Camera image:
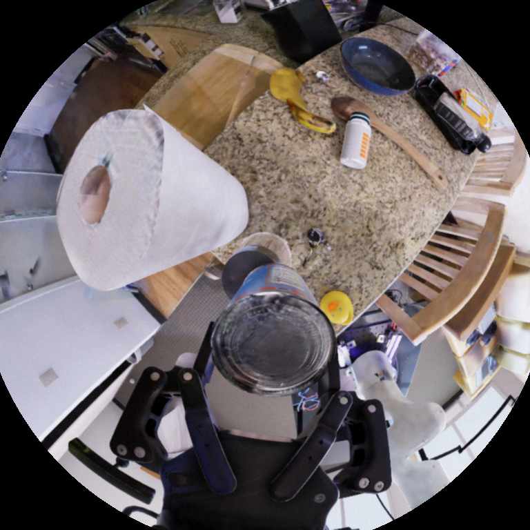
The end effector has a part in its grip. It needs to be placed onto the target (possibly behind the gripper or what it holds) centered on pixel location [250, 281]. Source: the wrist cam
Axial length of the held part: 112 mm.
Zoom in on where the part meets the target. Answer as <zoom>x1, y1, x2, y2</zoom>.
<zoom>170, 210, 350, 390</zoom>
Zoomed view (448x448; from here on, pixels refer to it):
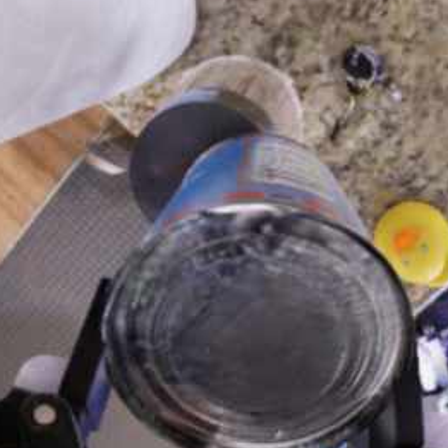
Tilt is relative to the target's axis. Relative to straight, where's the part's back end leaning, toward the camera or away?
It's leaning toward the camera.
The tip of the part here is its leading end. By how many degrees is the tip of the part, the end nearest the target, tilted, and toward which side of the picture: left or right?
1.5° to the left
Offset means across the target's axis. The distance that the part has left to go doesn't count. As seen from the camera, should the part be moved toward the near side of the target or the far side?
near
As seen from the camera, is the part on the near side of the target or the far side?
far
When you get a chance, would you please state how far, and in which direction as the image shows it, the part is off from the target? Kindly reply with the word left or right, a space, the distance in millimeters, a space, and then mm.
right 31.5 mm
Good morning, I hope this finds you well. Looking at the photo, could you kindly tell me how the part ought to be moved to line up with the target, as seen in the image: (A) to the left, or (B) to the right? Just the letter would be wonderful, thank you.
A
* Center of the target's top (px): x=200, y=178
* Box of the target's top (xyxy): [127, 102, 276, 248]
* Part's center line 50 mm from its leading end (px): x=259, y=258
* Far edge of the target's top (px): x=178, y=242
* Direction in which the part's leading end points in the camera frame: [0.05, -0.14, 0.99]
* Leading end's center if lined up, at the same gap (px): x=195, y=186
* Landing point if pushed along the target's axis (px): x=262, y=206
